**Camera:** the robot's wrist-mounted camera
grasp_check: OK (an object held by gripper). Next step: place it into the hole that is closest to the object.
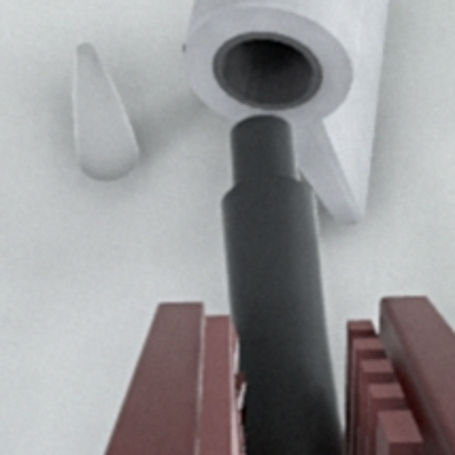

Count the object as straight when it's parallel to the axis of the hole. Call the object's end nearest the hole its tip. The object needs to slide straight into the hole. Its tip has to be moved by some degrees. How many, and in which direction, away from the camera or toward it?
3.4 degrees, toward the camera.

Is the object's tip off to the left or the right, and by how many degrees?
The left, 11.9°

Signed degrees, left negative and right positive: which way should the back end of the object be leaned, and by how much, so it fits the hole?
-11.9°
